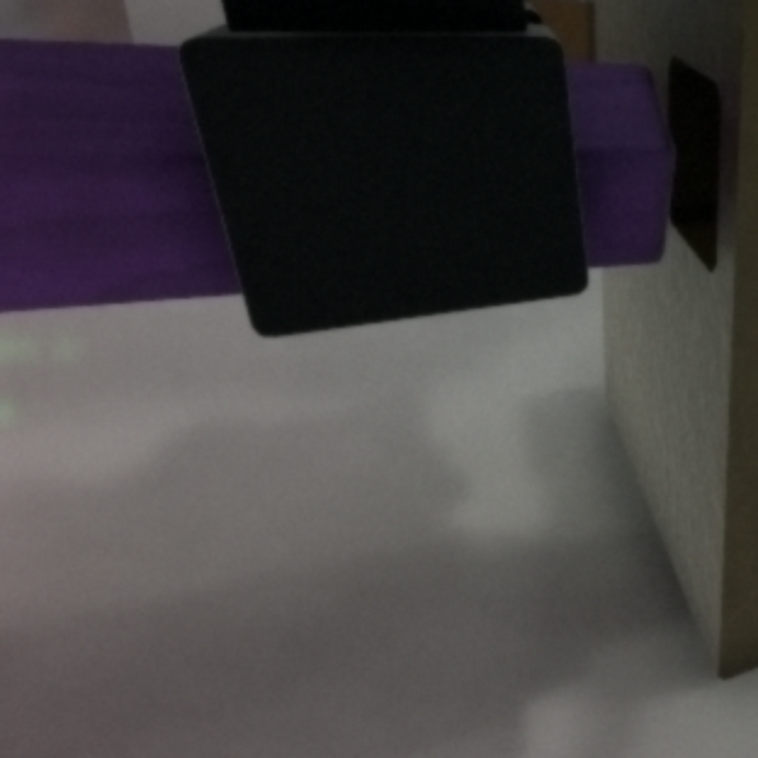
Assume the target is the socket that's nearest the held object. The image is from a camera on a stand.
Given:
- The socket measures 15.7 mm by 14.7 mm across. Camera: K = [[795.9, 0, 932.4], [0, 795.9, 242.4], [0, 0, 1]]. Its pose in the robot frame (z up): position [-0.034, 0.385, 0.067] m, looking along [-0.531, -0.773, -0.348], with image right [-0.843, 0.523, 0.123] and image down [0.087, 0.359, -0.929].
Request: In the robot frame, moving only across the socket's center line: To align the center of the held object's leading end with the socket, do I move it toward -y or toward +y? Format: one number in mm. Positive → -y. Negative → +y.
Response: 0
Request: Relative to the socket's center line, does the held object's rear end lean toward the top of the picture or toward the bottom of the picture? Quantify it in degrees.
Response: up, 1 degree
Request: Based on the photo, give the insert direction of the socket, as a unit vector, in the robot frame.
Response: [-1.00, 0.00, 0.00]
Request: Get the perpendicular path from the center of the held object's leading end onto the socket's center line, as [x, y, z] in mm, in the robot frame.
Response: [0.0, 0.1, 0.3]
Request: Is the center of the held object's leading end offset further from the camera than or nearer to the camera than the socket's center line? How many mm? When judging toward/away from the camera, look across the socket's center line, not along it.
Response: 0 mm
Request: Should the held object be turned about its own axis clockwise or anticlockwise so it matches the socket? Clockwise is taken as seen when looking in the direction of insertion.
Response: anticlockwise
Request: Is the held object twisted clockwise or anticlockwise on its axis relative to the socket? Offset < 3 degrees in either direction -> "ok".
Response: clockwise
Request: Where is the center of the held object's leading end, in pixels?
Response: (658, 165)
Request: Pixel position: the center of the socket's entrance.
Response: (691, 161)
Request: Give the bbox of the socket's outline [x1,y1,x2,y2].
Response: [667, 52, 721, 279]
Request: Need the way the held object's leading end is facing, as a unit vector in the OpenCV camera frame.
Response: [0.87, -0.07, 0.48]
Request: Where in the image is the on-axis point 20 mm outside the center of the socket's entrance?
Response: (411, 170)
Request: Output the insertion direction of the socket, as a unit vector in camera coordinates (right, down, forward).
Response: [0.84, -0.09, 0.53]
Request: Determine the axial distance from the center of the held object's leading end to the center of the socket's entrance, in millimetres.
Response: 3 mm
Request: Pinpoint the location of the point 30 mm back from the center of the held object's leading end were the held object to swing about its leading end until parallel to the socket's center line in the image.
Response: (173, 181)
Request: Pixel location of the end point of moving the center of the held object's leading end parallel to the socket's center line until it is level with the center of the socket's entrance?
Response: (691, 164)
